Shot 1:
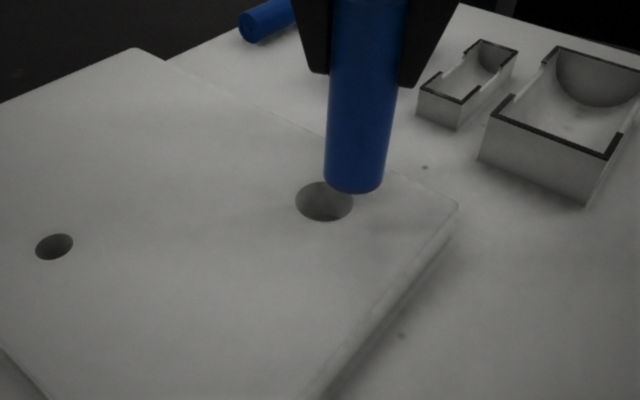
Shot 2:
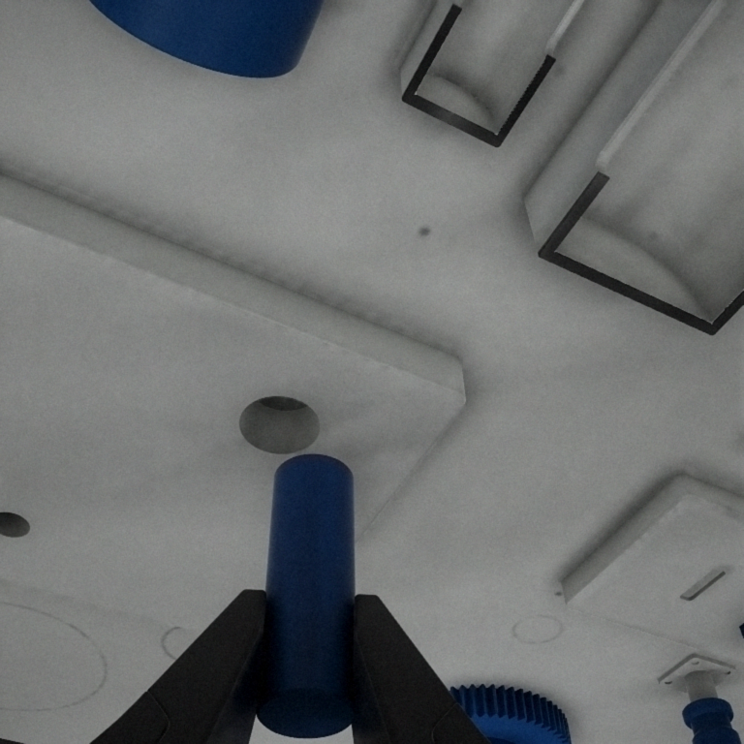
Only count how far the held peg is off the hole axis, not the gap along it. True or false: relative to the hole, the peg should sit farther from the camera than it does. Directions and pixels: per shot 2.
False

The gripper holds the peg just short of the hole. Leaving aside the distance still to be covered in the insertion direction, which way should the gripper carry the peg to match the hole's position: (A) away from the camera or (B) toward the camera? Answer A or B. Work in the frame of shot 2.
B

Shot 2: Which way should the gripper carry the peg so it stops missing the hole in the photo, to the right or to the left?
It should carry it to the left.

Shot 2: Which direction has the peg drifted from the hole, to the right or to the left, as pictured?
It has drifted to the right.
